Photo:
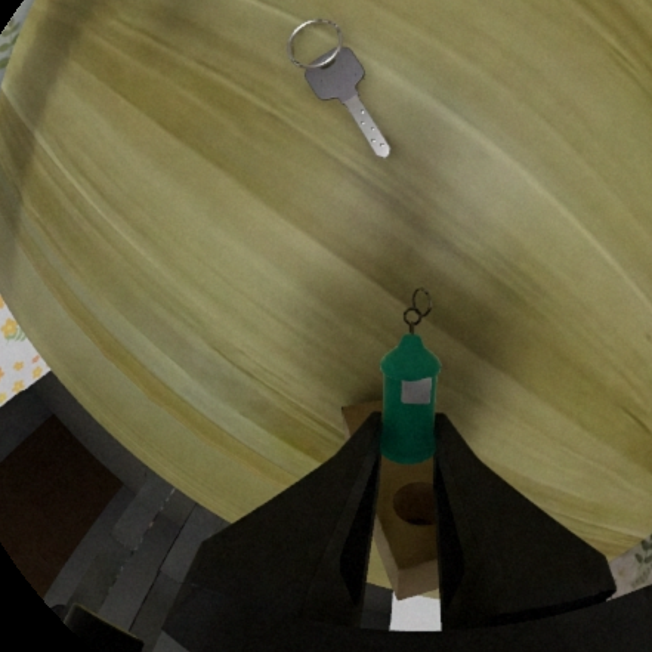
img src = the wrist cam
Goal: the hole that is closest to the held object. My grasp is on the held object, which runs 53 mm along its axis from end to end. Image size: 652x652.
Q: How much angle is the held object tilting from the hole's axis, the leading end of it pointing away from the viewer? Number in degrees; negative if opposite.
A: -8
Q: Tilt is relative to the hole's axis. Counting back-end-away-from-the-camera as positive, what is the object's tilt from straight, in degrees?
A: 8 degrees
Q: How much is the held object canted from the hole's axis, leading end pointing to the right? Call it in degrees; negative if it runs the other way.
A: 1
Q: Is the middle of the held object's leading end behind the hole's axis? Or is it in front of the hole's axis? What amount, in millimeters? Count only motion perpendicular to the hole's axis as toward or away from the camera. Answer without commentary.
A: 0.8 mm in front
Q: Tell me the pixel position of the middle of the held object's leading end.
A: (407, 447)
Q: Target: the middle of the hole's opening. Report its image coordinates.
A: (421, 503)
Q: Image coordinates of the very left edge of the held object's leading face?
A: (378, 444)
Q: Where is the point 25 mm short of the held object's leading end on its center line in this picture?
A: (409, 381)
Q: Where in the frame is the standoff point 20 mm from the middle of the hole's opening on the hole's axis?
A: (424, 473)
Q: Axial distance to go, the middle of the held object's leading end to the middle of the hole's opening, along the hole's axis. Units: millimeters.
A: 34.8 mm
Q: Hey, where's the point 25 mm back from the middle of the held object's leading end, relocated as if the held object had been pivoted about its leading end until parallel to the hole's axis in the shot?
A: (410, 387)
